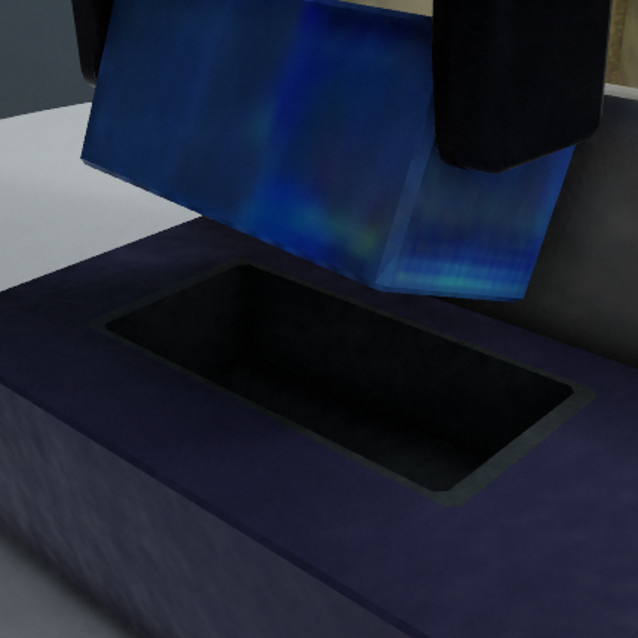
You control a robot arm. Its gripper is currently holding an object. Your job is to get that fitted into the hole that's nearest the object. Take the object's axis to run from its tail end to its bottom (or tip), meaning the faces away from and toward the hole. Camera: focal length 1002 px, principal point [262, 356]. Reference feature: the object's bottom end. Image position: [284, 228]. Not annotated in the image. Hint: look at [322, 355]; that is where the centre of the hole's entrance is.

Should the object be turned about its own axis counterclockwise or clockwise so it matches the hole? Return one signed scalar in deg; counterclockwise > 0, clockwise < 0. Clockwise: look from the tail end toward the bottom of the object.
4.5

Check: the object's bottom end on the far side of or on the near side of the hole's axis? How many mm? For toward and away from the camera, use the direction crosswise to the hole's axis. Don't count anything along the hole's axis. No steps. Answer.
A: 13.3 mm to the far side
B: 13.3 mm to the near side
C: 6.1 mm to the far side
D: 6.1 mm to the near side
C

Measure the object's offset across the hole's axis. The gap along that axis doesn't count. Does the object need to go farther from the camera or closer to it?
Closer to the camera, by 6.1 mm.

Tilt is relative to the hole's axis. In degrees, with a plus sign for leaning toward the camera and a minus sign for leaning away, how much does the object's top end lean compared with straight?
-14.8°

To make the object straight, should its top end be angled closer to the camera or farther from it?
It should be angled closer to the camera.

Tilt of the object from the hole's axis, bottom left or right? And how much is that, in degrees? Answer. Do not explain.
16.0° left
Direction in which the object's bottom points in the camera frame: [-0.26, 0.93, 0.25]
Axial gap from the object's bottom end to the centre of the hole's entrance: 16.1 mm
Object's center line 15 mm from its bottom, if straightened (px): [282, 116]
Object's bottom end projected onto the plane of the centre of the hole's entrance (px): [286, 334]
